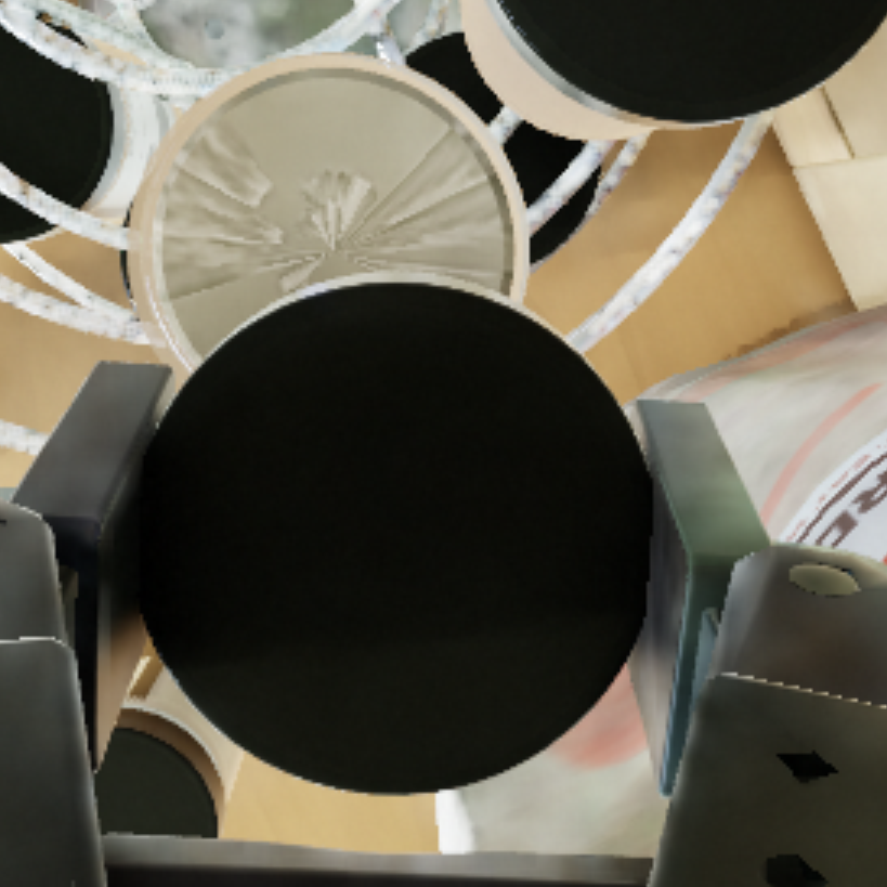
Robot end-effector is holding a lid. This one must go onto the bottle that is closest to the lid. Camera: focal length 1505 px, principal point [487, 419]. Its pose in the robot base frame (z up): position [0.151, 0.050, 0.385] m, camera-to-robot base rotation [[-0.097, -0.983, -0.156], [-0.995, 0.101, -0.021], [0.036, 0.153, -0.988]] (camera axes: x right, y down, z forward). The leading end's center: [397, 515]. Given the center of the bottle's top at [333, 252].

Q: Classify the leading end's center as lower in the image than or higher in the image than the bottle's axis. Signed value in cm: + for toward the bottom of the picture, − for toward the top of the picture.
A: 2.3

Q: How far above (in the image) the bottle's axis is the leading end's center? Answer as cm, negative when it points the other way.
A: -2.3

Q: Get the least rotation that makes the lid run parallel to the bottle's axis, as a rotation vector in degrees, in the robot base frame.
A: [-1, 1, 0]

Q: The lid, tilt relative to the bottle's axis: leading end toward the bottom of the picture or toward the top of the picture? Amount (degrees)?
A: 1° up

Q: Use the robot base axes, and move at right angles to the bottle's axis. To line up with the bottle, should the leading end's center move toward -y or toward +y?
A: +y
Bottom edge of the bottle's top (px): [336, 423]
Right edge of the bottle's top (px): [505, 252]
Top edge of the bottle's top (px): [330, 76]
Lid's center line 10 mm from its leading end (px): [396, 542]
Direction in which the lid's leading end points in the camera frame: [-0.05, -0.16, 0.99]
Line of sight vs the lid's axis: 13°
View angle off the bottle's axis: 4°
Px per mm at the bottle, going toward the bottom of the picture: 9.3

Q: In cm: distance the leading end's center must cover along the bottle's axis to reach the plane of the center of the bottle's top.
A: Unclear from nearly end-on: about 1.4 to 3.2 cm. A look from the side would help.
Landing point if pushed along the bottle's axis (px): [403, 462]
